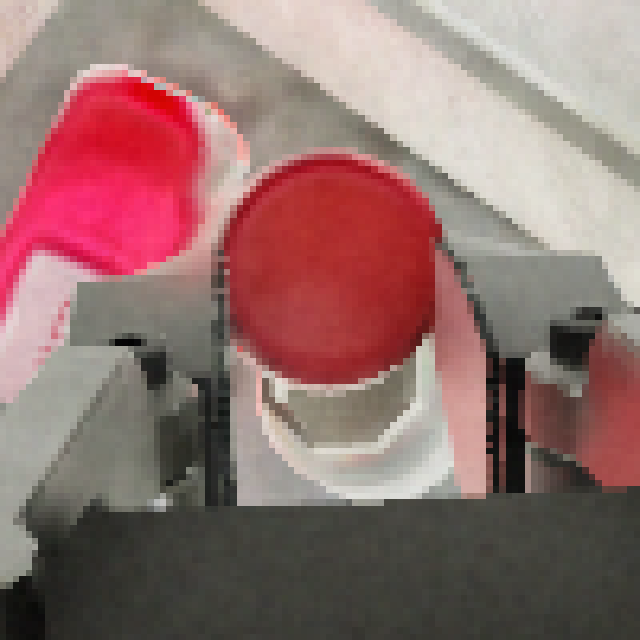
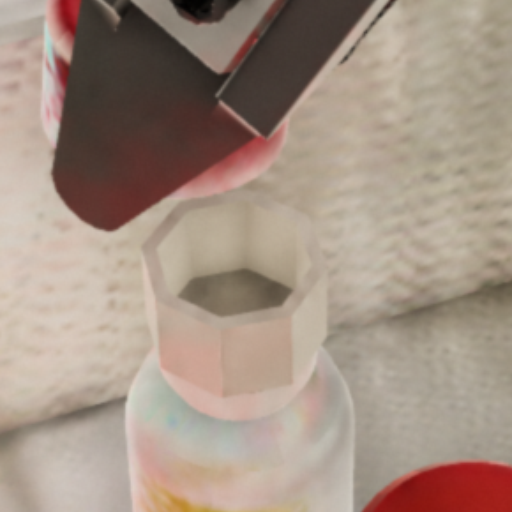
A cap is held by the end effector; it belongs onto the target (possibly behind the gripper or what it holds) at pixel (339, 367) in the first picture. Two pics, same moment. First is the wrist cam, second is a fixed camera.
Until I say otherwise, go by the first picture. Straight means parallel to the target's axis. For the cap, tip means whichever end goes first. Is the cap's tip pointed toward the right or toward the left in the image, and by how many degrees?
Toward the left, 8°

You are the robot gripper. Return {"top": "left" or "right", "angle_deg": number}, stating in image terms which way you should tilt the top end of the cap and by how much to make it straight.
{"top": "left", "angle_deg": 8}

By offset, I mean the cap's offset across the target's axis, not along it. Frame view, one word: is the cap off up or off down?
up

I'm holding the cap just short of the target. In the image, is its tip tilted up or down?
Up
